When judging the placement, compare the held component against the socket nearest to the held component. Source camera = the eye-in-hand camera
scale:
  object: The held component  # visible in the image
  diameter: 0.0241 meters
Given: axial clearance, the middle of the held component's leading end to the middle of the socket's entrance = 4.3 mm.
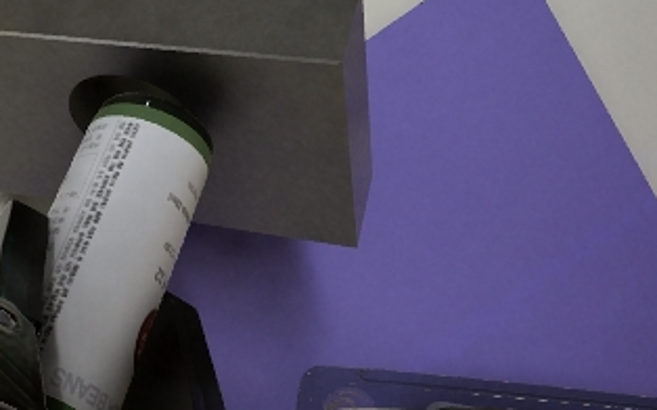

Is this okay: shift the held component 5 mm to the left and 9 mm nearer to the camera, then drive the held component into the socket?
Not yet. That move goes the wrong way. Tilt the held component's tail end 5° nearer to the camera, pivoting on its leading end. Shift the held component 5 mm to the left and 9 mm further from the camera. Then guide it straight in.
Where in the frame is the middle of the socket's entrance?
(134, 122)
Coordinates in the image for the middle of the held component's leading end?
(159, 125)
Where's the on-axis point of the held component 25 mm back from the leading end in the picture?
(111, 237)
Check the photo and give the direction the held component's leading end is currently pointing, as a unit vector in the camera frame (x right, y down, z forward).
[0.35, -0.79, 0.51]
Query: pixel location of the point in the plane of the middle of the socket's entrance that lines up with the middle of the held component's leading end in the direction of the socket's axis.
(165, 108)
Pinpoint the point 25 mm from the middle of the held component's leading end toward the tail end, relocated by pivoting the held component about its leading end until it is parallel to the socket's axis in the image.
(115, 233)
